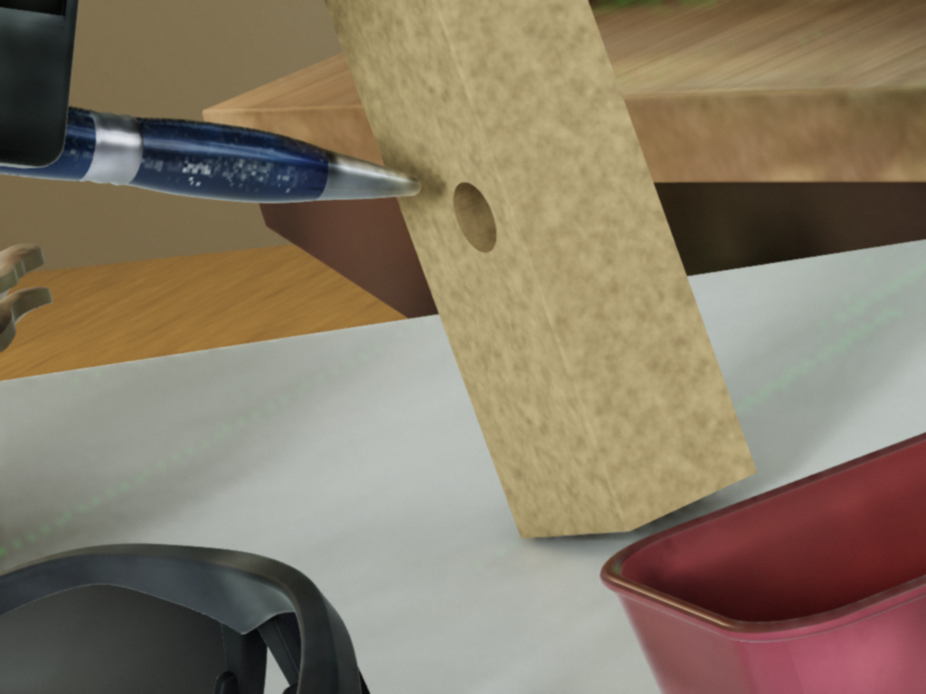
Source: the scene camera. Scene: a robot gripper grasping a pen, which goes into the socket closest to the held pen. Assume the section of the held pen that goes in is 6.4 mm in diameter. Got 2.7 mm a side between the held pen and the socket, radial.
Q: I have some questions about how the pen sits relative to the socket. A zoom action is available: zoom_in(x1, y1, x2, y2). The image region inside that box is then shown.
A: zoom_in(300, 20, 610, 330)
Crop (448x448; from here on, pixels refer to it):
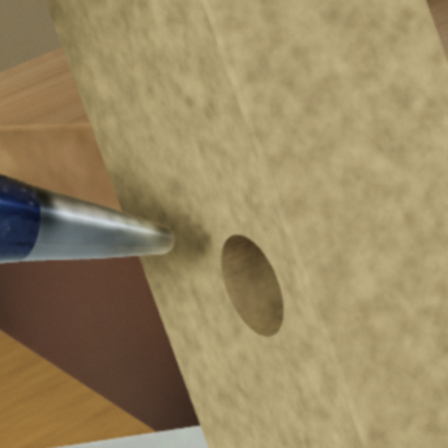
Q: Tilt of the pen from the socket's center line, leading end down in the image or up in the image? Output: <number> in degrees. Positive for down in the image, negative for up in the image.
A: 24
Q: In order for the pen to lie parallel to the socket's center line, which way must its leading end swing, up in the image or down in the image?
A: Up
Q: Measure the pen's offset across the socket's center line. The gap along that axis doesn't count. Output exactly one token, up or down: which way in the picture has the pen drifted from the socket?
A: up
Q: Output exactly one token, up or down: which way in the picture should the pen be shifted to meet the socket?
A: down
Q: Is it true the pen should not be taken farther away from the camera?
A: Yes
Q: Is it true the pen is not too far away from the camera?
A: No
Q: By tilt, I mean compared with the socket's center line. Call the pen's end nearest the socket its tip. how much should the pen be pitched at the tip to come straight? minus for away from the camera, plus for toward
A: +7°
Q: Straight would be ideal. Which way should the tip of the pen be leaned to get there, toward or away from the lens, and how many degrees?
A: Toward the lens, 7°
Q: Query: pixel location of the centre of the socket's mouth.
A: (252, 285)
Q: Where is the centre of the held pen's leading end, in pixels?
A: (169, 240)
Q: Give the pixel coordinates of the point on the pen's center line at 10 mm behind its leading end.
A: (91, 230)
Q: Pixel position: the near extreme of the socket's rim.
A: (276, 276)
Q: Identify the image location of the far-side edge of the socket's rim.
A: (228, 294)
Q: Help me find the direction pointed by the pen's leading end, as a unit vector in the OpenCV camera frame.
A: [0.84, 0.08, 0.54]
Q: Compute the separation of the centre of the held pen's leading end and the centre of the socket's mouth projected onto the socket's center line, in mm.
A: 6 mm
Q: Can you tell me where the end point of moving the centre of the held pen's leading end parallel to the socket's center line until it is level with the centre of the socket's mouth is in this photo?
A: (215, 222)
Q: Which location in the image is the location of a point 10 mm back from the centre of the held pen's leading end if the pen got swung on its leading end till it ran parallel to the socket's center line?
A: (93, 270)
